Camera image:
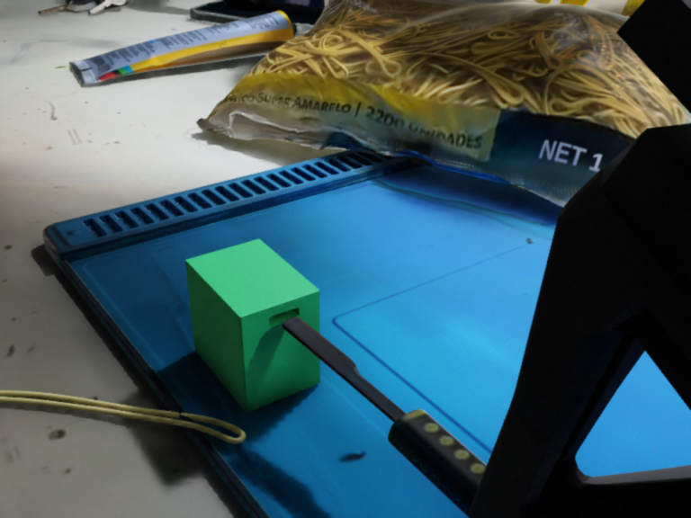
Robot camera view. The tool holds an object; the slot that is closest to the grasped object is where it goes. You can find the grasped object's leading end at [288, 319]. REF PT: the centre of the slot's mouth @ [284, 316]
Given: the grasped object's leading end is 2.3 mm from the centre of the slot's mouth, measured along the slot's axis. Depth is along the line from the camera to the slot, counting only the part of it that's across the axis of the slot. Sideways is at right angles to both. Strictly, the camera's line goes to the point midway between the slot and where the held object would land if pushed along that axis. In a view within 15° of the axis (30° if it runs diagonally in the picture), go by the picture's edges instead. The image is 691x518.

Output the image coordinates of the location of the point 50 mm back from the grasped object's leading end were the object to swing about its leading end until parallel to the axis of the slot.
[404, 430]
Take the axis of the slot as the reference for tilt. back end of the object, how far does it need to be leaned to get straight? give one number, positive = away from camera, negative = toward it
-10°
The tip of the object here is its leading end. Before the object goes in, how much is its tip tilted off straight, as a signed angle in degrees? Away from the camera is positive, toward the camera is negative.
-10°
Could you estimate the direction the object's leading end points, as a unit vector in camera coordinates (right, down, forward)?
[-0.64, -0.49, 0.59]
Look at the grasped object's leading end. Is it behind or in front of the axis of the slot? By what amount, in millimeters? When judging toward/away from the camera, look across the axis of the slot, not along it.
0 mm
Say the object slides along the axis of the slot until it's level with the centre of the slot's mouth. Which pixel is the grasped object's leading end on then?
[283, 315]
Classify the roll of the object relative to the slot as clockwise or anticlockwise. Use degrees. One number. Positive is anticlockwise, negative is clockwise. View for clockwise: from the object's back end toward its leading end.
-11
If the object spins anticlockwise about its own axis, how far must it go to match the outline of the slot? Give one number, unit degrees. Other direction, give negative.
11
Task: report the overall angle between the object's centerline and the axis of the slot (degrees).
10°
